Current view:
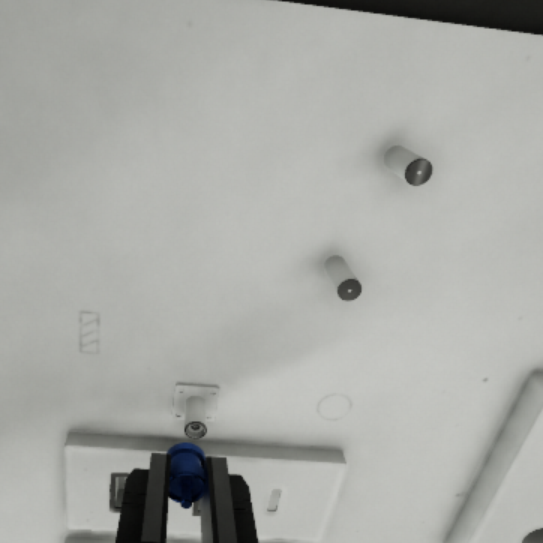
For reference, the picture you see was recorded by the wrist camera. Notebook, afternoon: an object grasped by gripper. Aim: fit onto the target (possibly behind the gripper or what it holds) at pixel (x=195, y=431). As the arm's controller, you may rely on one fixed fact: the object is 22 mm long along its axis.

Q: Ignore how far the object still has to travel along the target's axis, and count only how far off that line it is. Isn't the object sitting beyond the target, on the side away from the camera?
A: Yes
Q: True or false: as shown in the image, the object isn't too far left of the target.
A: False
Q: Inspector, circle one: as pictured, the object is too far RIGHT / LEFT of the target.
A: Left
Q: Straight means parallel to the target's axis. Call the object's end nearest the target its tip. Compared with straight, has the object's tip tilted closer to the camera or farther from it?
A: Farther from the camera.
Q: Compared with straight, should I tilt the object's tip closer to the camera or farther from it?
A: Closer to the camera.
